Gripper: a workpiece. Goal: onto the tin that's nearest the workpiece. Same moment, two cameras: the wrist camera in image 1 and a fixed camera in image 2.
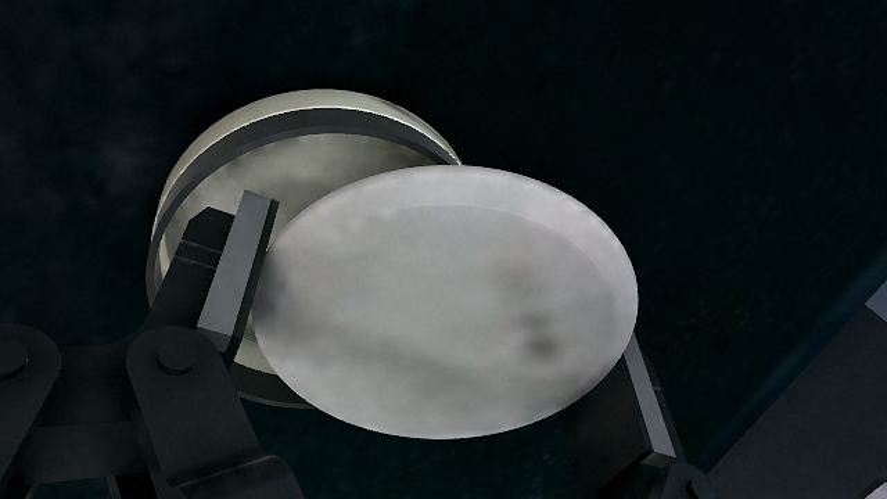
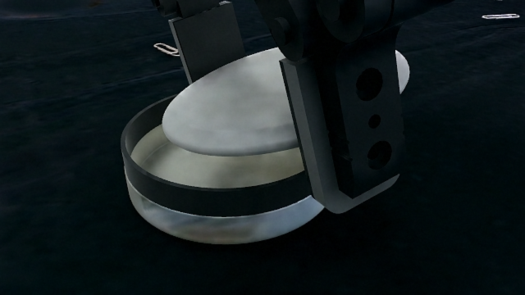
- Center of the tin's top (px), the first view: [332, 286]
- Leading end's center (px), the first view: [445, 321]
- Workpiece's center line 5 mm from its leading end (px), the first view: [445, 340]
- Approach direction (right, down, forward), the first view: [-0.23, -0.55, 0.80]
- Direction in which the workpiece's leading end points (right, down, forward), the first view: [-0.02, -0.65, 0.76]
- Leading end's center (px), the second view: [282, 92]
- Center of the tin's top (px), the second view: [230, 127]
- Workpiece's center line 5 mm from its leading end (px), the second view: [278, 77]
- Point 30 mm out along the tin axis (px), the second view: [226, 42]
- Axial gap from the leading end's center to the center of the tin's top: 1.81 cm
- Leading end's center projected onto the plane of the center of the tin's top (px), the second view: [281, 144]
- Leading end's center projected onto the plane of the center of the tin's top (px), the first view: [425, 268]
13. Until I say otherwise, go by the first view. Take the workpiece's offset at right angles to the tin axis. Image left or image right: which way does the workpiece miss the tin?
Image right
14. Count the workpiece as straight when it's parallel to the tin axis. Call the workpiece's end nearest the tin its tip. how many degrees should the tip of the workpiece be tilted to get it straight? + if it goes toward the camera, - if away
-5°
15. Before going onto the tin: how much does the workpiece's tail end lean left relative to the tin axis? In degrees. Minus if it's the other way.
13
